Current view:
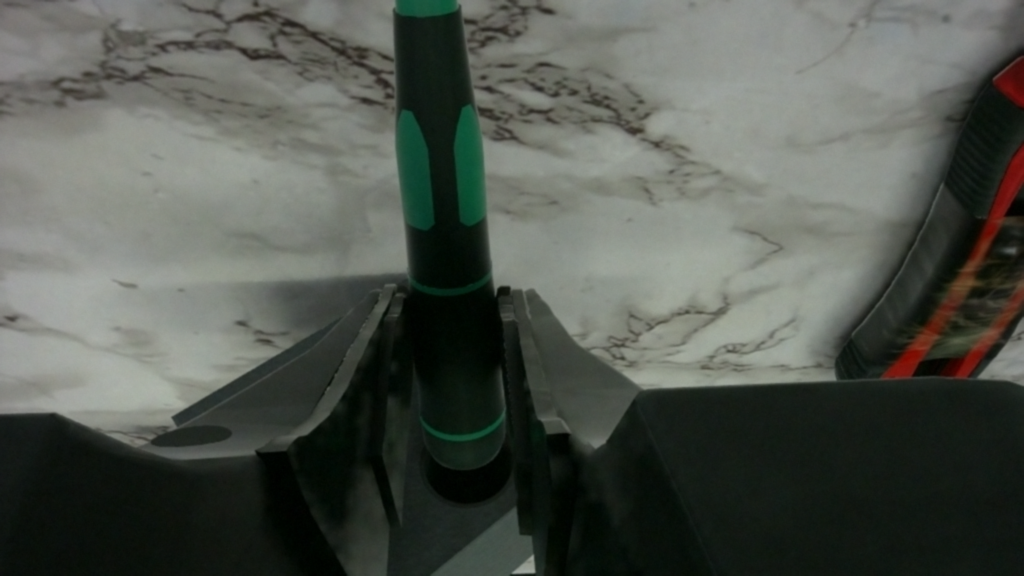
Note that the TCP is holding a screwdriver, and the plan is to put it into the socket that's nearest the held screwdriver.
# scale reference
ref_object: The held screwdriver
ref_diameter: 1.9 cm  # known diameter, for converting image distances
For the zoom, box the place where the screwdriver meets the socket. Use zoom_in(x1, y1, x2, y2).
zoom_in(320, 190, 700, 570)
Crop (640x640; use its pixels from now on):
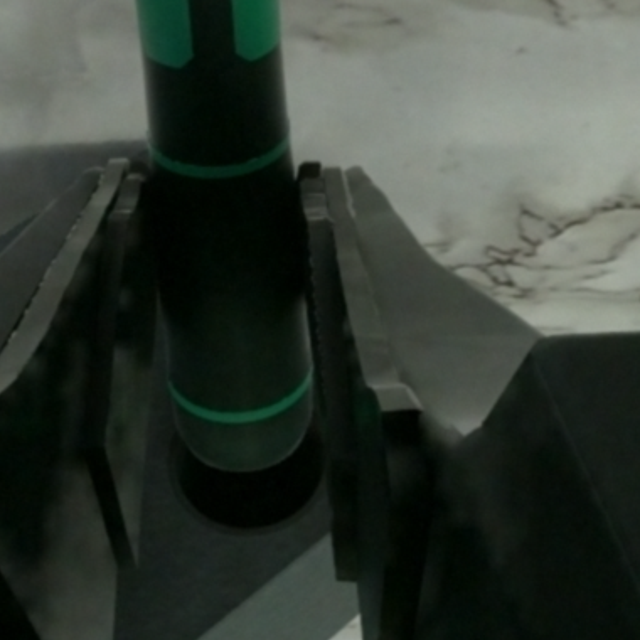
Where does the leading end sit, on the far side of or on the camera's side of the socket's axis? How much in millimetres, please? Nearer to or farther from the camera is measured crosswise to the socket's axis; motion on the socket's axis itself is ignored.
3 mm to the far side
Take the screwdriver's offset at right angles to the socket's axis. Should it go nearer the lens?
Yes
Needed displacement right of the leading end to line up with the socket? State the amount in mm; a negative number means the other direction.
0
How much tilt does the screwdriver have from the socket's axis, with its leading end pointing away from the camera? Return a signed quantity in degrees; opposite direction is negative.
-14
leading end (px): x=245, y=429
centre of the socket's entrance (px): x=250, y=457
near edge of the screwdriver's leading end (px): x=249, y=477
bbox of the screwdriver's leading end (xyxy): [183, 385, 306, 477]
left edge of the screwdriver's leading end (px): x=183, y=435
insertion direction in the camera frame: [0.00, 0.65, 0.76]
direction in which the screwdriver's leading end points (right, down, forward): [0.03, 0.82, 0.57]
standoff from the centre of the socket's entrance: 2 mm
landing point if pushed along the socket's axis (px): x=246, y=437
